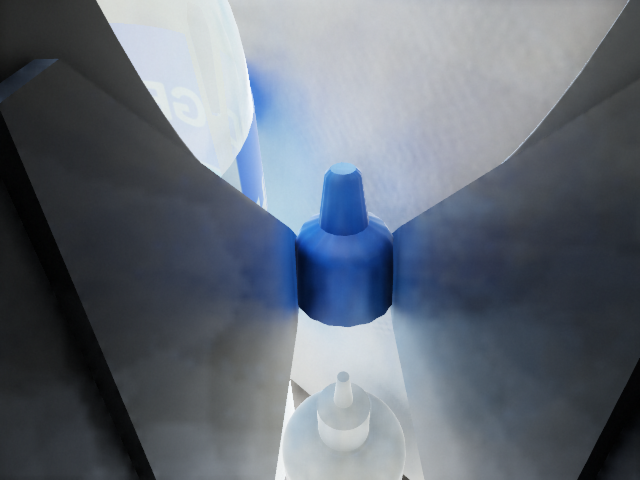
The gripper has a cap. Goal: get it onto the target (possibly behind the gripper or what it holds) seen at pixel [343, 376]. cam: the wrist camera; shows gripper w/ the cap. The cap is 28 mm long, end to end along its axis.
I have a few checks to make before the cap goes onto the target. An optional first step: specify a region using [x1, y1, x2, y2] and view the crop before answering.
[230, 160, 500, 430]
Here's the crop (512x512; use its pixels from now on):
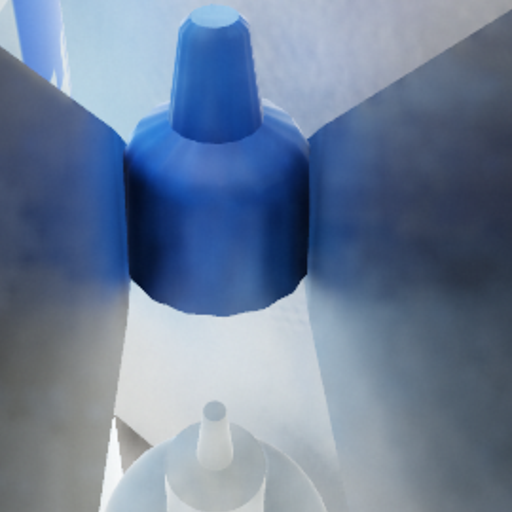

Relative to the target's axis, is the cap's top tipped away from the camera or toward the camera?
away

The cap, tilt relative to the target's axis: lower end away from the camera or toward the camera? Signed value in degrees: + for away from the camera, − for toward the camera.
-9

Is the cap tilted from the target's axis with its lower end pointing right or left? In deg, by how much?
right, 1°

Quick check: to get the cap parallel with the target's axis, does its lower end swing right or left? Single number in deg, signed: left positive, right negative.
1

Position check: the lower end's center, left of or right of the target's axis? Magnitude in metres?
0.000 m

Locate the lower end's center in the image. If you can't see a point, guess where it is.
(217, 249)

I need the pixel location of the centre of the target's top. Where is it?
(214, 411)

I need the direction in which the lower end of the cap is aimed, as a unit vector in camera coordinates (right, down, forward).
[0.04, 0.81, 0.58]

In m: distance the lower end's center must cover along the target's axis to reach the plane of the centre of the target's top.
0.032 m

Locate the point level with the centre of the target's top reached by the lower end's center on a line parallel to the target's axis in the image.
(217, 409)

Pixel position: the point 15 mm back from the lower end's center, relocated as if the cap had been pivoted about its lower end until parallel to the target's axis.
(217, 149)
